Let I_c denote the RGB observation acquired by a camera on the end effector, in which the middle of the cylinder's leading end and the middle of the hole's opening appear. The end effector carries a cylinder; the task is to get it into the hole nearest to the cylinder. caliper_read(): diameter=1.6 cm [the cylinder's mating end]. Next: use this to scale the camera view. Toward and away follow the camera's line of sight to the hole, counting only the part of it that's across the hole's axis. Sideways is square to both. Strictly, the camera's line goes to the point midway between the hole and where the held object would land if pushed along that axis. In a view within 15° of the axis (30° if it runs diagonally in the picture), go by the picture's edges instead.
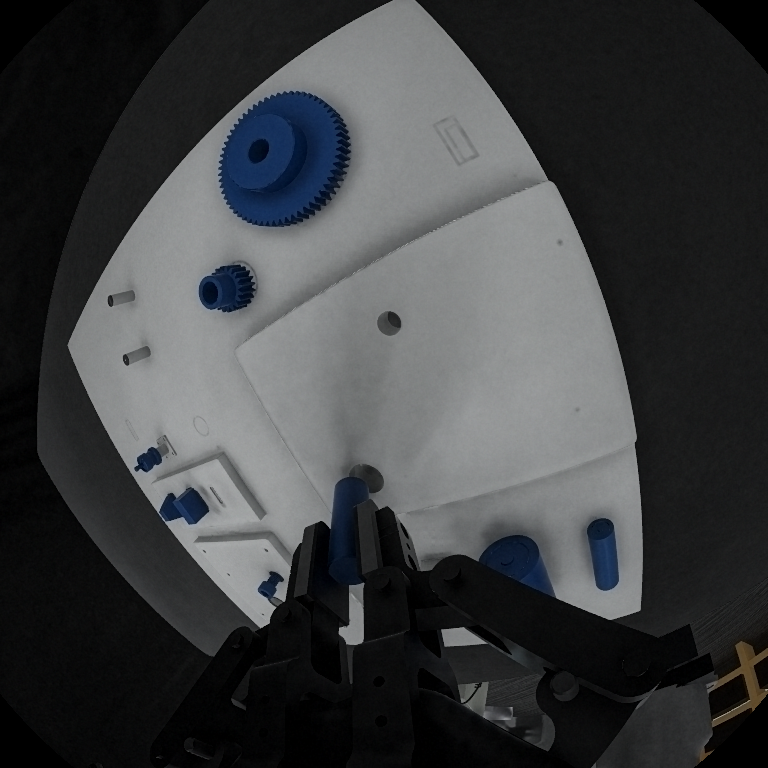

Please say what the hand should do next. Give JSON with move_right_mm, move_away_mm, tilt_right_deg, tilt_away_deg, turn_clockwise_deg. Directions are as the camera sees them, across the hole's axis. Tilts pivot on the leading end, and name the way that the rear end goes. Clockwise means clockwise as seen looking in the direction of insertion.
{"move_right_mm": 3.3, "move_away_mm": -5.4, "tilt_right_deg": -17, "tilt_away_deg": 13, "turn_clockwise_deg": 0}
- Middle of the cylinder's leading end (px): [351, 490]
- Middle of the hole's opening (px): [366, 479]
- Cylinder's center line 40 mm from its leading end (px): [351, 551]
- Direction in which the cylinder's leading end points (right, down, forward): [-0.07, -0.30, 0.95]
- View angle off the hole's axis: 42 deg
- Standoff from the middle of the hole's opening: 5.9 mm
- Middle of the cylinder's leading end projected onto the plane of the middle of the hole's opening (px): [356, 483]
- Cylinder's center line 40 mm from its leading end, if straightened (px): [314, 552]
